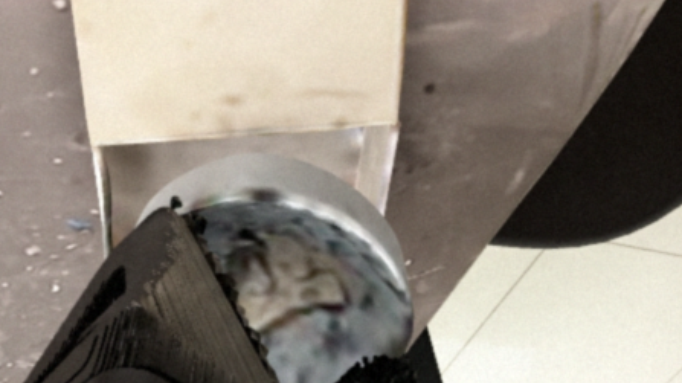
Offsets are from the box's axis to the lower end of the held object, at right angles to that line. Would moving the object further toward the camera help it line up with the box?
No
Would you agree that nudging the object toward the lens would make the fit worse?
Yes
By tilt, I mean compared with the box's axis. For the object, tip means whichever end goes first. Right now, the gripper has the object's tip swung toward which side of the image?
Right
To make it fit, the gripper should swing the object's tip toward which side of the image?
Left
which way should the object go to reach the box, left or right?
left
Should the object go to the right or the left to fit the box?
It should go to the left.
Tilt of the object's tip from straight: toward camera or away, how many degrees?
Away, 10.9°
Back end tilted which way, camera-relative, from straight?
Toward the camera.
